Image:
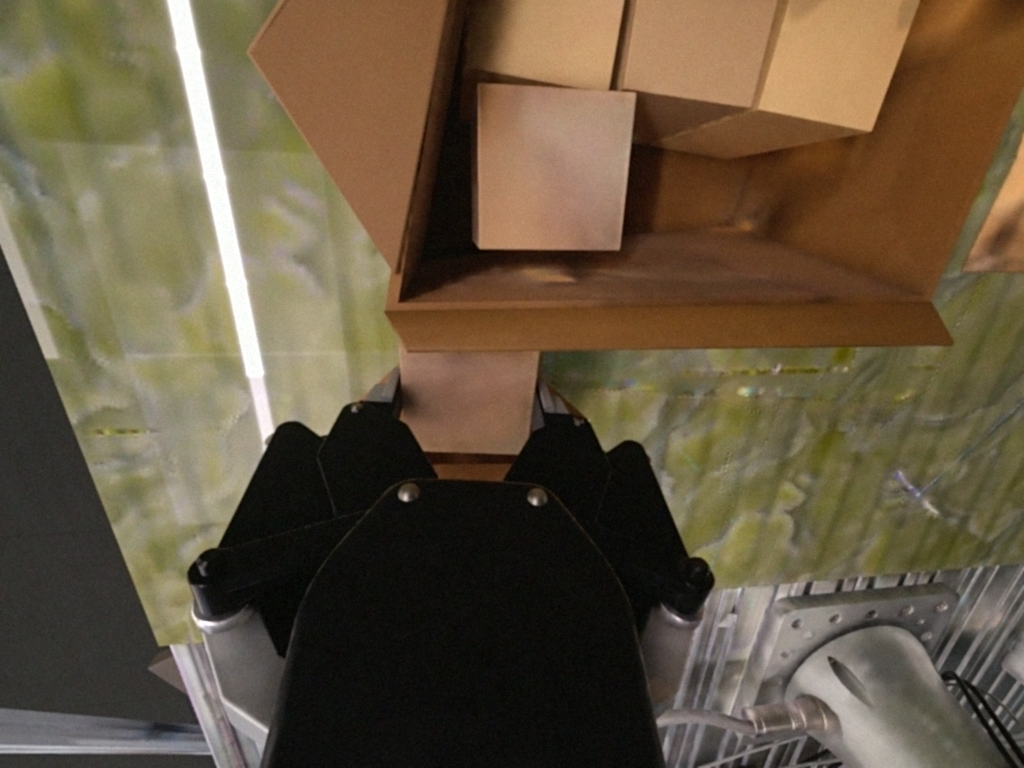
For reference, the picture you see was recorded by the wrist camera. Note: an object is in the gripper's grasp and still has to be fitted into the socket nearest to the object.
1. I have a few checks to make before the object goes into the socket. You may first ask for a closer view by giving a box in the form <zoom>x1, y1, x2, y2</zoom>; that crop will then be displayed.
<zoom>390, 300, 620, 530</zoom>
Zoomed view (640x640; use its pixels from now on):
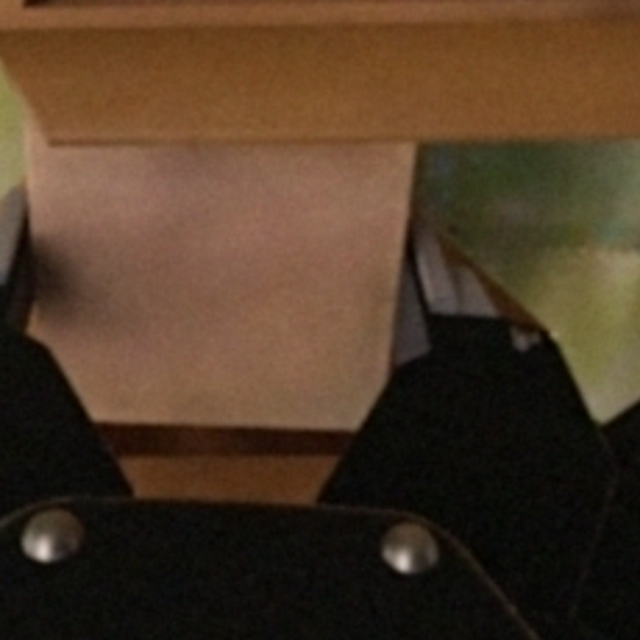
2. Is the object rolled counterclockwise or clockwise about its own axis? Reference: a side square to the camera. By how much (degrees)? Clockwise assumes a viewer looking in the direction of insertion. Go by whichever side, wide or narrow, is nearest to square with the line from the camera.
Counterclockwise, 1°
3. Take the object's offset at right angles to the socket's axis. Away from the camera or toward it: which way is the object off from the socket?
toward
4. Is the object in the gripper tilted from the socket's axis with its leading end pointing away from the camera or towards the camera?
Towards
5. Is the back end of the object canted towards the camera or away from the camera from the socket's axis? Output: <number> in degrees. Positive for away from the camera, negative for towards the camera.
8
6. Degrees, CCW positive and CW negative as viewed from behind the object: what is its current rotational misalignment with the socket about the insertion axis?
-3°
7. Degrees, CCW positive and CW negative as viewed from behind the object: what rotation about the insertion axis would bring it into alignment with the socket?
3°
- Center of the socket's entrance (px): (216, 337)
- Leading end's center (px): (215, 322)
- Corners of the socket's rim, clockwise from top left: (72, 237), (343, 238), (384, 454), (56, 463)
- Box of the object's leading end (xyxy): [41, 231, 381, 432]
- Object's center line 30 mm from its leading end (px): (222, 187)
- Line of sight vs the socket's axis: 44°
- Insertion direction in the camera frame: [-0.11, 0.76, 0.65]
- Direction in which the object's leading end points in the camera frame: [-0.10, 0.84, 0.54]
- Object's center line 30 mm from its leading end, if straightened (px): (222, 200)
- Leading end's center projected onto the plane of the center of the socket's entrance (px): (213, 355)
